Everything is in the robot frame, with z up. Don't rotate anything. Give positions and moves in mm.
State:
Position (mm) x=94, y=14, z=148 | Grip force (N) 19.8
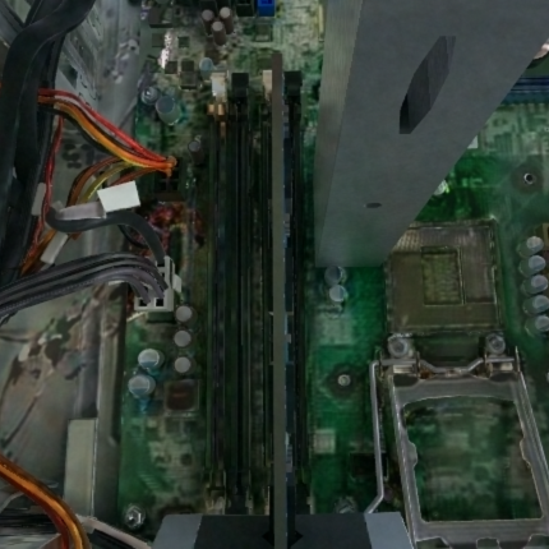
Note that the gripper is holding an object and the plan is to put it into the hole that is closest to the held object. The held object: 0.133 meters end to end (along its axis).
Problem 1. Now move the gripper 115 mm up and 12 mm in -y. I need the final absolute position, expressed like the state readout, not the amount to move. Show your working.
Now at x=94, y=14, z=148
Move by x=0, y=-12, z=115
x: 94 + 0 = 94
y: 14 - 12 = 2
z: 148 + 115 = 263
Final answer: x=94, y=2, z=263
